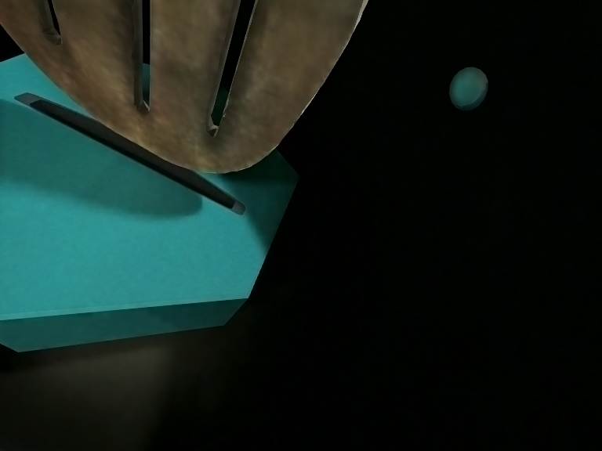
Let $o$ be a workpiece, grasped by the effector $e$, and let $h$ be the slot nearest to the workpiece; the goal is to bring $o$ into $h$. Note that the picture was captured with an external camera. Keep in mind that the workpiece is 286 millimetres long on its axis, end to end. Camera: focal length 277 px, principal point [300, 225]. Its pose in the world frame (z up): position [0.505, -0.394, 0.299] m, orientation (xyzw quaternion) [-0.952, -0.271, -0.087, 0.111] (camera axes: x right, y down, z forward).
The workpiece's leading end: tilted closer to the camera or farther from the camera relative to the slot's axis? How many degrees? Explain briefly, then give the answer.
If it were straight, the workpiece would be seen about 45° from end-on
It's seen about 39° from end-on
Its back end leans 45 - 39 = 6° closer to the camera, so its leading end points farther from the camera
So: 6 deg farther
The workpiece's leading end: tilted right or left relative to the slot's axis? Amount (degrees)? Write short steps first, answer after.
Leading end at [143, 144]
20 mm back along its center line: [141, 74]
If it were straight, that would be at [142, 67]
The difference has a component of 0.8 px left
At about 6.29 px/mm, that's 0.8 / 6.29 = 0.1 mm
Its back end leans asin(0.1 / 20) = 0° that way
So: 0 deg
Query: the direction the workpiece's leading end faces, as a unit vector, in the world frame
[-0.06, -0.36, -0.93]
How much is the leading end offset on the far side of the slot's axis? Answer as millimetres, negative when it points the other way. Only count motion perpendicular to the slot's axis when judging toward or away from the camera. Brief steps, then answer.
Leading end at [143, 144], slot at [143, 153]
Gap along the axis ≈ 5.1 mm
Pushed straight in, it lands at [143, 158]
Its miss has a component of 4.8 px closer to the camera
Scale that way ≈ 2.89 px/mm
Offset = 4.8 / 2.89 = 1.7 mm
So: -1.7
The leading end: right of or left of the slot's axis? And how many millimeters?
0.1 mm left
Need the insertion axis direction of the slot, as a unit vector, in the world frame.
[0.00, -0.44, -0.90]
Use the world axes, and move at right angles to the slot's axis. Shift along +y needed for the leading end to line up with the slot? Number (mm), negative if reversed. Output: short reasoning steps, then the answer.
Move right ≈ 0.1 mm, along [0.78, 0.57, -0.28]
Move farther from the camera ≈ 1.7 mm, along [-0.63, 0.70, -0.34]
y: 0.1 × 0.57 + 1.7 × 0.7 = 1.2 mm
So: +1.2
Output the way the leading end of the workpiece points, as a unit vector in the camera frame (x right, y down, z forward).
[-0.44, 0.41, 0.80]
